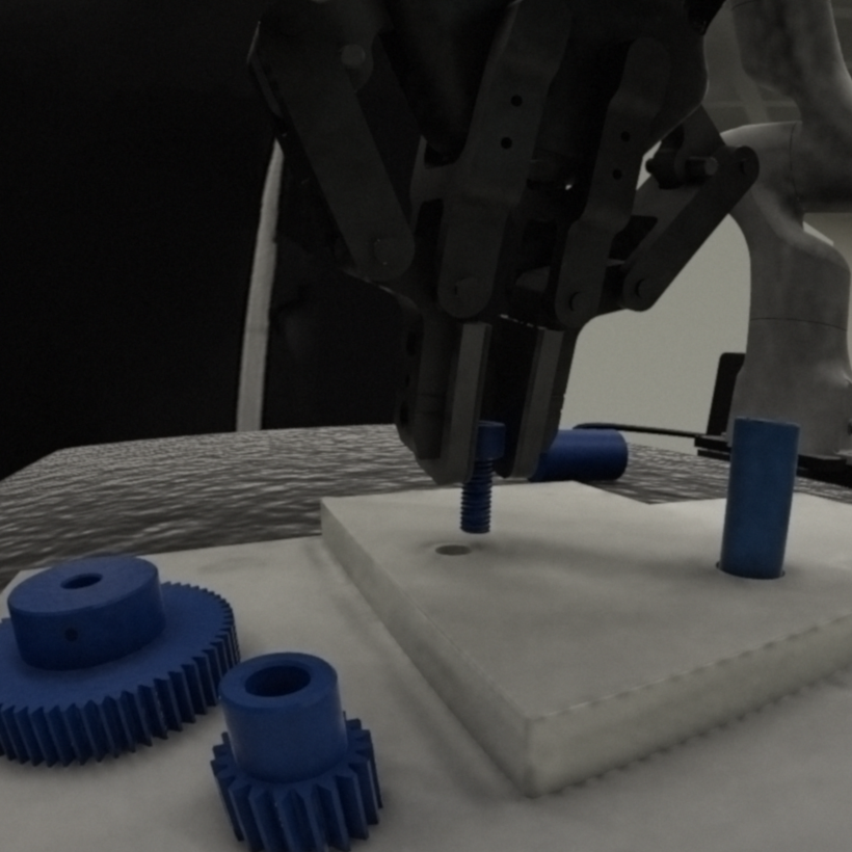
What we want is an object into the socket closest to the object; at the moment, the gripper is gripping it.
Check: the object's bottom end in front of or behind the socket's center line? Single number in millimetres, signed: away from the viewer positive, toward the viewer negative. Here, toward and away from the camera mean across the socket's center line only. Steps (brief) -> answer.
Lower end at (474, 530), socket at (454, 549)
Gap along the axis ≈ 3.4 mm
Pushed straight in, it lands at (474, 543)
Its miss has a component of 5.9 px away from the viewer
Scale that way ≈ 1.12 px/mm
Offset = 5.9 / 1.12 = 5.3 mm
Answer: 5.3
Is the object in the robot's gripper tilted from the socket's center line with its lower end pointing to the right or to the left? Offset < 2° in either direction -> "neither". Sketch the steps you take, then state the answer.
Lower end at (474, 530)
20 mm back along its center line: (478, 450)
If it were straight, that would be at (476, 449)
The difference has a component of 2.1 px to the right
At about 4.12 px/mm, that's 2.1 / 4.12 = 0.5 mm
Its upper end leans asin(0.5 / 20) = 1° that way, so its lower end points to the left
Answer: neither
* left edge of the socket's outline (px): (435, 549)
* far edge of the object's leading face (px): (474, 526)
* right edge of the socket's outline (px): (472, 549)
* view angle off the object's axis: 75°
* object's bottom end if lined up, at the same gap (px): (453, 535)
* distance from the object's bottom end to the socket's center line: 7.4 mm
